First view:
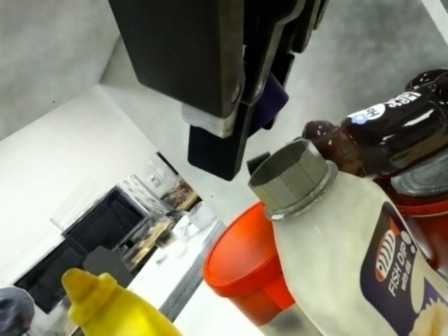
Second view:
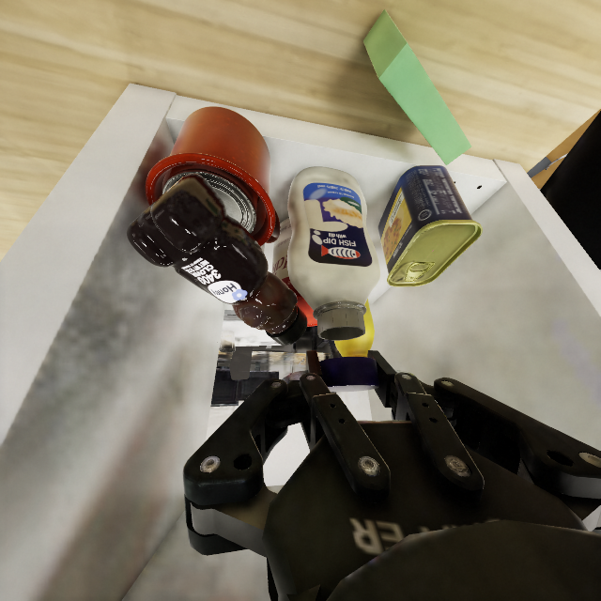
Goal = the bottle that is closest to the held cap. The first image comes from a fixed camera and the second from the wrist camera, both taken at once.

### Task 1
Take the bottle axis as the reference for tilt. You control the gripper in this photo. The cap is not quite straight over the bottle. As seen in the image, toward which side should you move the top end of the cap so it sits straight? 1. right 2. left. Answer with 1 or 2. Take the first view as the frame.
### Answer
2
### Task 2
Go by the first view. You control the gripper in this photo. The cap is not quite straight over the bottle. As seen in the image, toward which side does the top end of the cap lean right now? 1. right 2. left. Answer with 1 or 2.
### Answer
1
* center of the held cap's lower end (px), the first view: [251, 125]
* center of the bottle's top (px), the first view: [277, 162]
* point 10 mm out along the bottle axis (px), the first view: [264, 146]
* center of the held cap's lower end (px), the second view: [344, 362]
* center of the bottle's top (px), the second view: [341, 334]
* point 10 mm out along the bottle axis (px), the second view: [342, 347]
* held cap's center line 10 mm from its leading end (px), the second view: [346, 378]
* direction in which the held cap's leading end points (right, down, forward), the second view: [-0.01, -0.89, 0.47]
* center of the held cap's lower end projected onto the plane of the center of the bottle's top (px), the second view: [341, 333]
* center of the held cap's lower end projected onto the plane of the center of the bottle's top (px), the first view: [280, 161]
